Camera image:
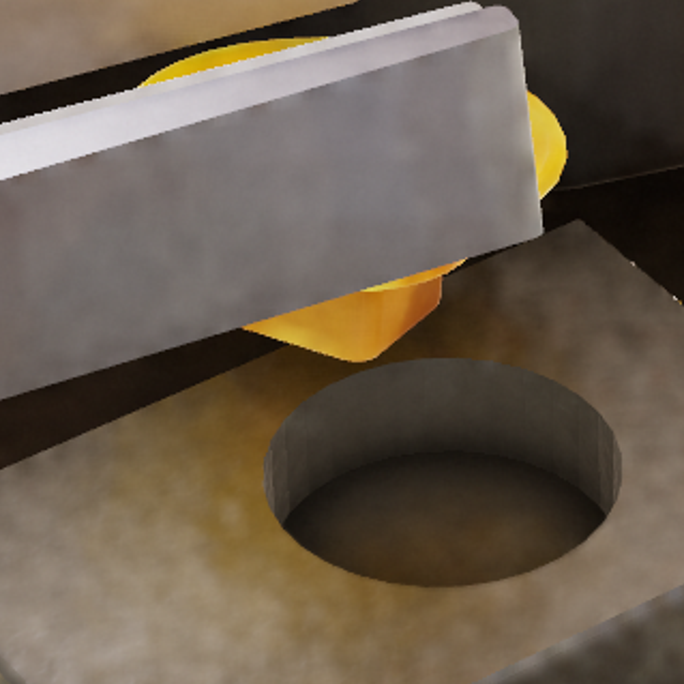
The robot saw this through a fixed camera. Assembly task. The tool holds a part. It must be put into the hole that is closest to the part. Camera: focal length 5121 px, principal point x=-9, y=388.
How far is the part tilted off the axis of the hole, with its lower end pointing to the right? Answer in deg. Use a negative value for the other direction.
-6
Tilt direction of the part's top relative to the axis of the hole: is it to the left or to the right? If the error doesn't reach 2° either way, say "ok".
right
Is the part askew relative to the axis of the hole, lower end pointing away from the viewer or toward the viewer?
toward
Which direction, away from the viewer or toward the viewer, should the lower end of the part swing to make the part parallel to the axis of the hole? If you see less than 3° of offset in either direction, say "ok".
away
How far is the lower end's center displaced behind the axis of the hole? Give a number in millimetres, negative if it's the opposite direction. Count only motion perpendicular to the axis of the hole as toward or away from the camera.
17
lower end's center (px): x=330, y=311
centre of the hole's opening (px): x=442, y=469
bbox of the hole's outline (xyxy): [263, 358, 622, 587]
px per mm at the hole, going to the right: 12.2
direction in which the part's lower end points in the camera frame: [-0.03, 0.88, 0.48]
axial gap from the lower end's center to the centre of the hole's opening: 4 mm
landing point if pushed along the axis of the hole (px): x=331, y=344
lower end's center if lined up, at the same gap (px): x=441, y=435
